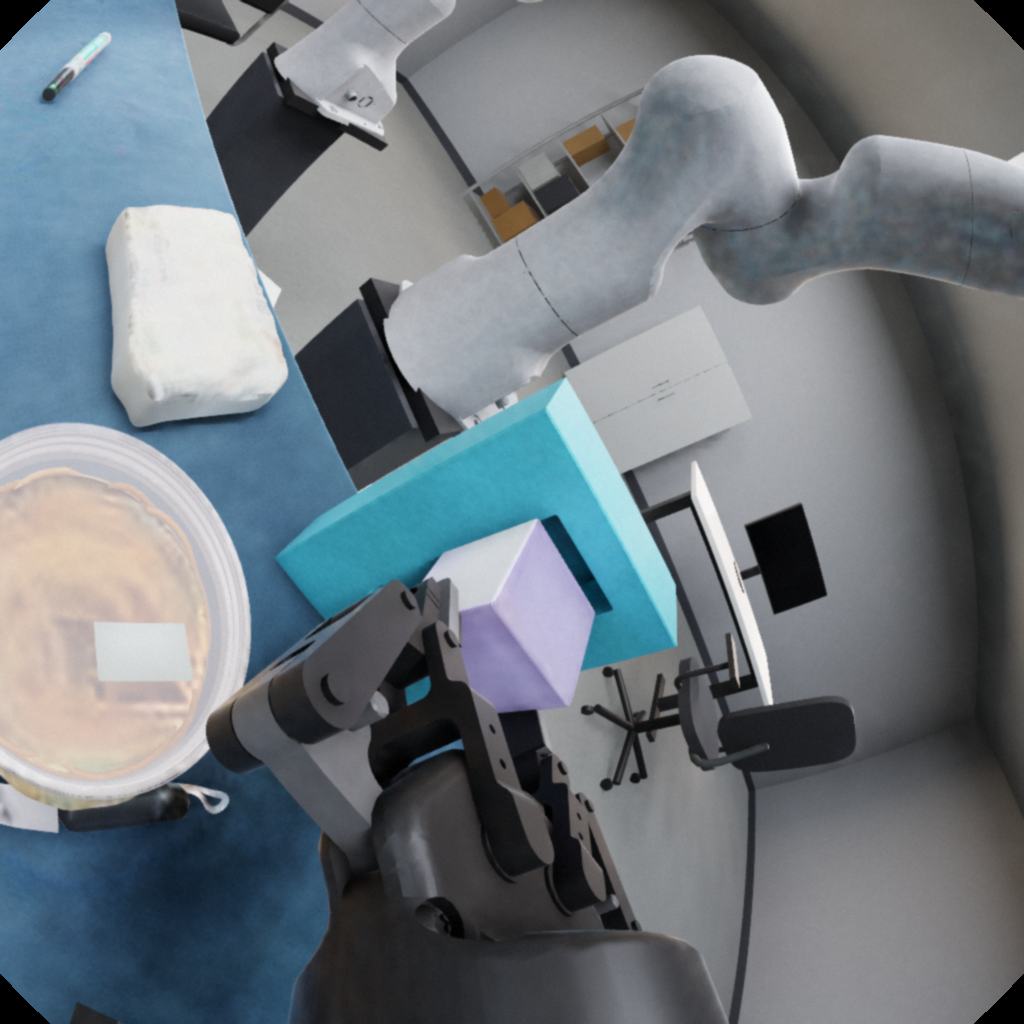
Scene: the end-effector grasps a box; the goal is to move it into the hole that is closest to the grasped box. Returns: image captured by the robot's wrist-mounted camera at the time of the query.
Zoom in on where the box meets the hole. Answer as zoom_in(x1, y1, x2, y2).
zoom_in(330, 360, 700, 730)
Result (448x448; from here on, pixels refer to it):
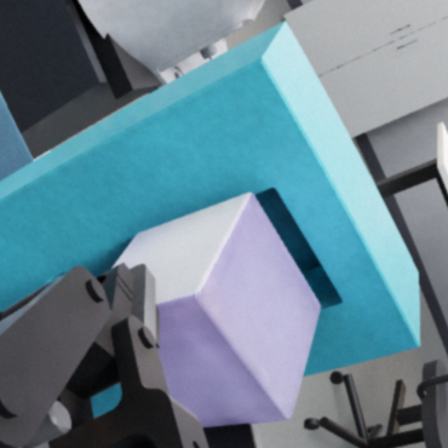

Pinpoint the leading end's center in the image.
(228, 268)

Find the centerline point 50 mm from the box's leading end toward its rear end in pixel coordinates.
(176, 374)

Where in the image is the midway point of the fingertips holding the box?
(172, 359)

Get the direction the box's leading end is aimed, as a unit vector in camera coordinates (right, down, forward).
[0.31, -0.51, 0.80]

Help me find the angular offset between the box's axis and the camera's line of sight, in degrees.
43.7°

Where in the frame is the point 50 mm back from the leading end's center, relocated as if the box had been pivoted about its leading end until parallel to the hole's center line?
(185, 373)

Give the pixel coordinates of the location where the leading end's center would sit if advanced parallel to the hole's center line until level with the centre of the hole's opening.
(229, 264)

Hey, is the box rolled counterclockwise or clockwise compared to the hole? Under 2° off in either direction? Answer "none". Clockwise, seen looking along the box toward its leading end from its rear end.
none

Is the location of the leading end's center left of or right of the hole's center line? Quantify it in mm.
Left, 6.5 mm

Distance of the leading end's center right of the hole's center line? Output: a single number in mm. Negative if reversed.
-6.5

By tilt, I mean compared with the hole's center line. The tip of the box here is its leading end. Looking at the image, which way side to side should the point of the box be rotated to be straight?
Left

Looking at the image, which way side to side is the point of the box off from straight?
Right

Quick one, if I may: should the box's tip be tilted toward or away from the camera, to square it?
Away

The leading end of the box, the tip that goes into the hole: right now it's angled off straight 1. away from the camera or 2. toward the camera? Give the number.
2
